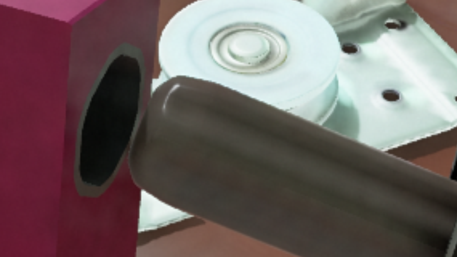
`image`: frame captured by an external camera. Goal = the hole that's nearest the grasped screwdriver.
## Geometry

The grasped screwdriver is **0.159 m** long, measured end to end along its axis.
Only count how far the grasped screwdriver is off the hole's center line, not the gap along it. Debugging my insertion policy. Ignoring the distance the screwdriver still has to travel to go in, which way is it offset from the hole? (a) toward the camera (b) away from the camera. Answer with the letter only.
a

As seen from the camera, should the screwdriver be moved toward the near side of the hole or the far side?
far

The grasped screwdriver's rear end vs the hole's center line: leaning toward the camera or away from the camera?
away

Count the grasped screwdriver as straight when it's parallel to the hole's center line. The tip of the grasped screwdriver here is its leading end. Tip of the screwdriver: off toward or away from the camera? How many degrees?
Toward, 18°

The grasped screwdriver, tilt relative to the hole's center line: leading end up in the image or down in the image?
up

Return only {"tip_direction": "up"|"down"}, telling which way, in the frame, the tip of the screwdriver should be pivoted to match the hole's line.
{"tip_direction": "down"}

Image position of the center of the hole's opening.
(111, 120)

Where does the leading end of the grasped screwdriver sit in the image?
(140, 122)

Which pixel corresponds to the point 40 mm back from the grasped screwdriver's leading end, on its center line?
(384, 221)

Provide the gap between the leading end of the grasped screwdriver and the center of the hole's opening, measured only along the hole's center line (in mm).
6.1 mm

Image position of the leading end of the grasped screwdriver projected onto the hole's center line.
(146, 130)

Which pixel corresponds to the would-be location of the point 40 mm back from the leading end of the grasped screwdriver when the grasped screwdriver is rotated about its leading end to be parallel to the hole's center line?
(395, 198)

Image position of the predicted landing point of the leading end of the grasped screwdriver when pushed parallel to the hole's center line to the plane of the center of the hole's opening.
(104, 112)
